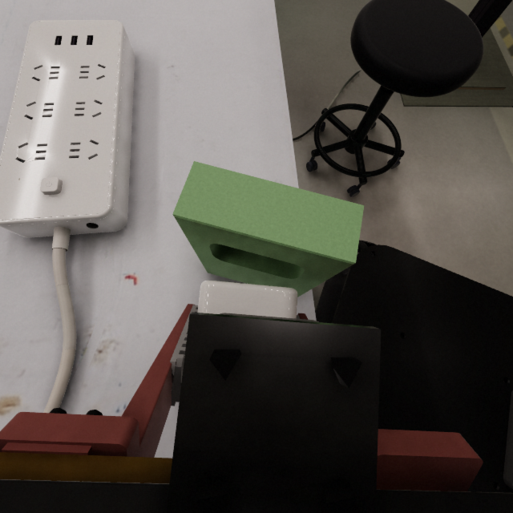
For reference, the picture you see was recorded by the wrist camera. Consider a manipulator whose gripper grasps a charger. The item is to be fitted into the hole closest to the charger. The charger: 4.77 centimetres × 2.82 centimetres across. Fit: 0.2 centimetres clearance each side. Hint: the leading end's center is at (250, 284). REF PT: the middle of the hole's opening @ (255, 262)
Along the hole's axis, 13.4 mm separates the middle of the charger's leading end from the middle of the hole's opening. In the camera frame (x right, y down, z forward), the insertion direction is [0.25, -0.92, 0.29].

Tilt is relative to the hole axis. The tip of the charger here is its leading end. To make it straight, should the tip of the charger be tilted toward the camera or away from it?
The tip should be tilted 10.8° away from the camera.

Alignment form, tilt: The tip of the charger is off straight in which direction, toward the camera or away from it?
The tip is off straight by 10.8° toward the camera.

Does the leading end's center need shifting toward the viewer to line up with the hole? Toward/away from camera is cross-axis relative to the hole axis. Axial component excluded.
No

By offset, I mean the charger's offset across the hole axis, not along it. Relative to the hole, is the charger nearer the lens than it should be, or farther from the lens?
Nearer

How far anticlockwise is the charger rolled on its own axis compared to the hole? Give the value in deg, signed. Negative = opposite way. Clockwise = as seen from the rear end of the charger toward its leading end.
1.8

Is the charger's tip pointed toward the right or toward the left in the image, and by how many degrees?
Toward the left, 10.0°

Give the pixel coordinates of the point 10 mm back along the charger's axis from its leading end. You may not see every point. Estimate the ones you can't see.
(248, 303)

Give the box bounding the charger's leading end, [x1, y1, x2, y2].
[198, 279, 299, 288]

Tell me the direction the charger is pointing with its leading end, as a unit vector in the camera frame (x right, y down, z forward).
[0.09, -0.99, 0.11]

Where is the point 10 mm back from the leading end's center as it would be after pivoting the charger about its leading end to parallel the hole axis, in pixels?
(244, 303)

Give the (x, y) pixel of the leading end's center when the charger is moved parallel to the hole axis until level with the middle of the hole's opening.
(256, 259)

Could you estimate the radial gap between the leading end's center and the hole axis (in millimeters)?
6.3 mm
